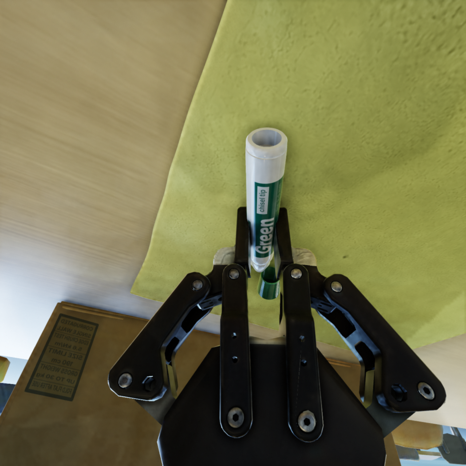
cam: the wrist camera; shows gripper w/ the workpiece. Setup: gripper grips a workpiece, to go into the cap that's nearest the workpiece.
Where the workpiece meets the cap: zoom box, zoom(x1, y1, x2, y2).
zoom(200, 210, 300, 310)
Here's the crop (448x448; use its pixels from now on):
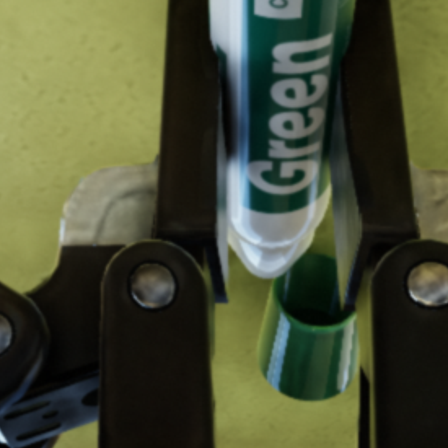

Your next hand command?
Tilt the workpiece's tail end 5 degrees away from the camera, pivoting on its leading end. Shift the workpiece 0.9 cm right and 0.3 cm away from the camera. Then guide it straight in.
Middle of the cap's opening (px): [317, 290]
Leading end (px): [267, 257]
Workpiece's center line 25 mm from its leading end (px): [272, 172]
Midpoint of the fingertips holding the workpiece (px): [274, 30]
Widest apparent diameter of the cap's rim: 85 px
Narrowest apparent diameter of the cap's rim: 70 px
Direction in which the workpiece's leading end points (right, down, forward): [0.05, 0.61, 0.79]
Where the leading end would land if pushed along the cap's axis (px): [263, 297]
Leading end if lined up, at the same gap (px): [324, 249]
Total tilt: 5 degrees
